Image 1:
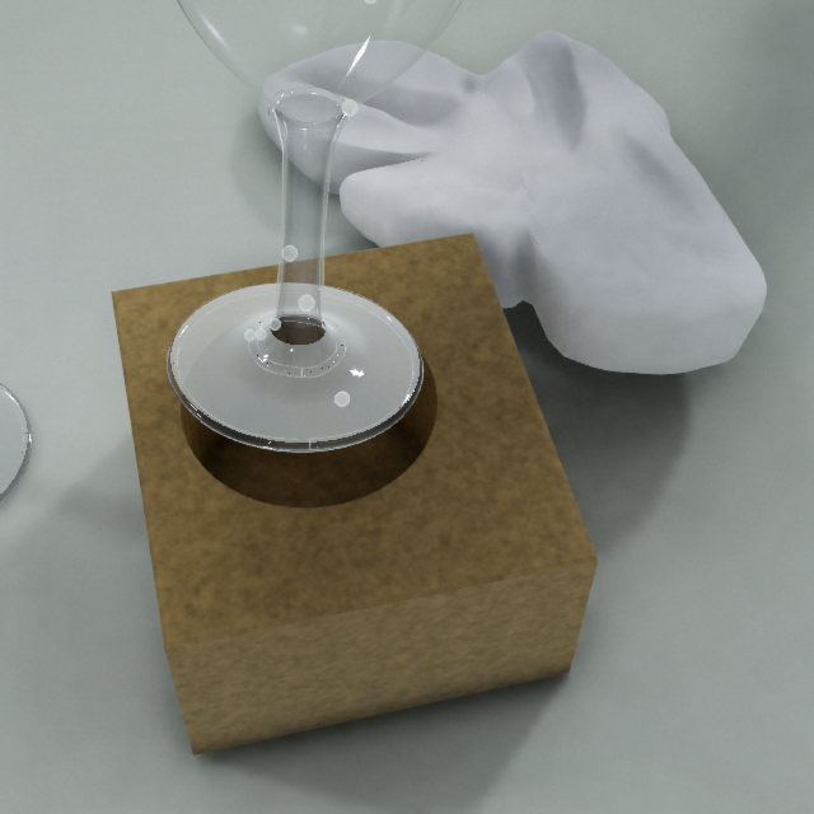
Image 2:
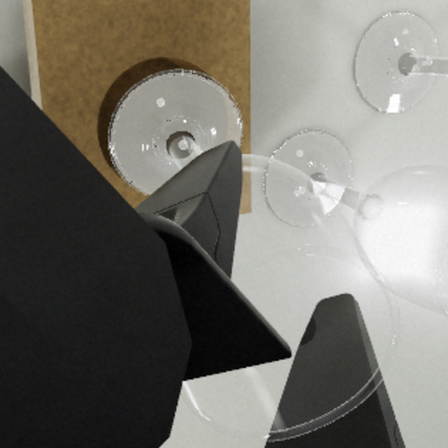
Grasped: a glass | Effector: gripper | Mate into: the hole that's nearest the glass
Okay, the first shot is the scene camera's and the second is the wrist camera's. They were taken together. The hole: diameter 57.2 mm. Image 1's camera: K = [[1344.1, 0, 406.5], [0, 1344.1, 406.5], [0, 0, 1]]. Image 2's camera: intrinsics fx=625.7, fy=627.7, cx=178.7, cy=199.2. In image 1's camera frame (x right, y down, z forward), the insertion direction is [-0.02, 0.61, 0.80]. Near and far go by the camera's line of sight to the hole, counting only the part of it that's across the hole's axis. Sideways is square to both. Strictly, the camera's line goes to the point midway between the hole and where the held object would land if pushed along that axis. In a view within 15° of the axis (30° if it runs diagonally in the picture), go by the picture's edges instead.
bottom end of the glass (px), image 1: [296, 367]
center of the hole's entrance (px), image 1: [309, 400]
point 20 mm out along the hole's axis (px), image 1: [305, 342]
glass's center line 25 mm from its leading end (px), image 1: [301, 274]
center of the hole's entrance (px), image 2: [164, 126]
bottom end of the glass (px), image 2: [175, 136]
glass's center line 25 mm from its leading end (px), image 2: [187, 158]
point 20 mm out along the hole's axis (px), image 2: [178, 134]
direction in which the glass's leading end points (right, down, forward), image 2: [-0.17, -0.42, 0.89]
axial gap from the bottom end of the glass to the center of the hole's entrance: 9.0 mm
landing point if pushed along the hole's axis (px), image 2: [169, 132]
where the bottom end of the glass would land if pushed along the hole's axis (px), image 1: [297, 392]
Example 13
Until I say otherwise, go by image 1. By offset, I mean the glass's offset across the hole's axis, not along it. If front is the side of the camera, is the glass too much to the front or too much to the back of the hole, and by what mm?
Too much to the back, 2.4 mm.
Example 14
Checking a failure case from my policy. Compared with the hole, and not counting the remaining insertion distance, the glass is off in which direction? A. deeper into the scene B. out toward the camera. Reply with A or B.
A
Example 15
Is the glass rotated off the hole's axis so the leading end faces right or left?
left
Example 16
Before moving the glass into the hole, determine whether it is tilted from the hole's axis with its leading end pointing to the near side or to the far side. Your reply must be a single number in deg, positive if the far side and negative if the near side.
-10.8
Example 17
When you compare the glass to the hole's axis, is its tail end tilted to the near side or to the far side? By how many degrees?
10.8° to the far side
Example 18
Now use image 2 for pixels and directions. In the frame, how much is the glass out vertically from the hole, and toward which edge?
1.2 mm, toward the bottom edge
